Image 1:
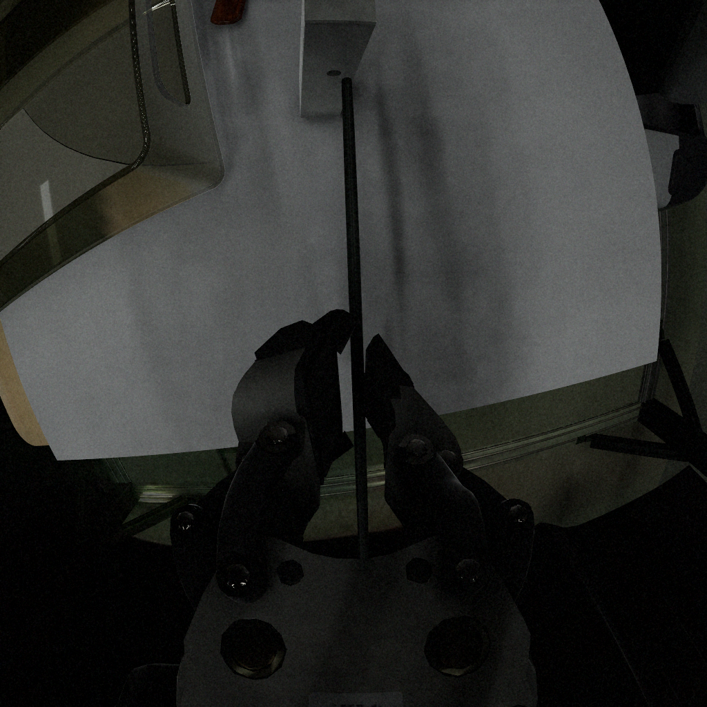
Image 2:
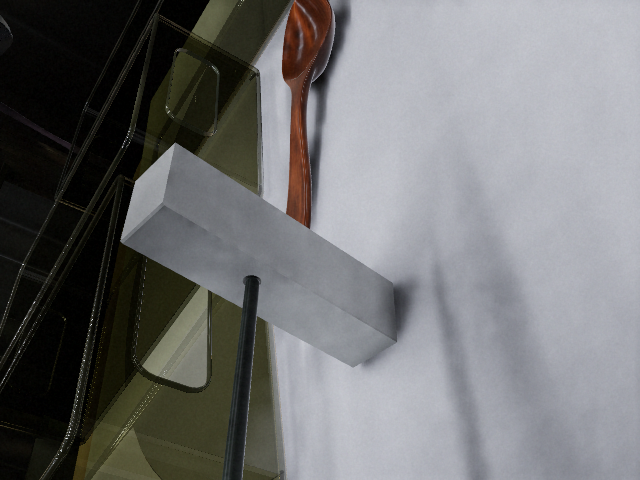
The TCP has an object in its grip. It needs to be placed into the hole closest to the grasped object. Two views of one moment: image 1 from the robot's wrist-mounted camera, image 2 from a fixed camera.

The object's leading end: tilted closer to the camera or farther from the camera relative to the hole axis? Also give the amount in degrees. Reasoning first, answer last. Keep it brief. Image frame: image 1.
If it were straight, the object would be seen about 64° from end-on
It's seen about 63° from end-on
Its back end leans 64 - 63 = 1° closer to the camera, so its leading end points farther from the camera
Final answer: 1° farther
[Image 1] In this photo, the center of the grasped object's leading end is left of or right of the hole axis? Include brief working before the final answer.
Leading end at (346, 78), hole at (333, 73)
Gap along the axis ≈ 3.6 mm
Pushed straight in, it lands at (346, 70)
Its miss has a component of 12.5 px right
Scale that way ≈ 2.75 px/mm
Offset = 12.5 / 2.75 = 4.5 mm
Final answer: Right
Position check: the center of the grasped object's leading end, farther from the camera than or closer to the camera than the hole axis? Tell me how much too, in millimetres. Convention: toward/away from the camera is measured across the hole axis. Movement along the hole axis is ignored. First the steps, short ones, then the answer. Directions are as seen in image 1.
Image 1: leading end at (346, 78), hole at (333, 73)
Image 2: leading end at (252, 279), hole at (251, 281)
Let g be the gap along the axis, d the offset away from image 1's camera, and s the offset to the right in image 1
s ≈ 4.5 mm
In image 1 it looks 2.2 mm out along the axis: 0.89 g + 0.45 d - 0.01 s = 2.2
In image 2 it looks 0.2 mm across the axis (right is positive): 0.88 d + 0.48 s = 0.2
Solving: g = 3.6 mm, d = -2.2 mm
Final answer: 2.2 mm closer
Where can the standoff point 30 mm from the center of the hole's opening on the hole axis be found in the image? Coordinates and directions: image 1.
(337, 144)
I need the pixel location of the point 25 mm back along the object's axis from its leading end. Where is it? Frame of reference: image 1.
(349, 138)
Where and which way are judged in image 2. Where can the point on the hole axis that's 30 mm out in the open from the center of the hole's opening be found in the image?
(244, 371)
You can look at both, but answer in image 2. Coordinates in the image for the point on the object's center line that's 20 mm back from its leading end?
(246, 339)
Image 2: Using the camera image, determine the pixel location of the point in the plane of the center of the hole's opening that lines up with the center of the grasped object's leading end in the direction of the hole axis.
(253, 269)
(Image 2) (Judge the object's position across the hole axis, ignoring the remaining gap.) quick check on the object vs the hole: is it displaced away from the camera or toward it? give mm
toward the camera, 5.0 mm
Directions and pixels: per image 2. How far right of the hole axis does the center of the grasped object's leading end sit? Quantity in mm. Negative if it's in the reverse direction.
0.2
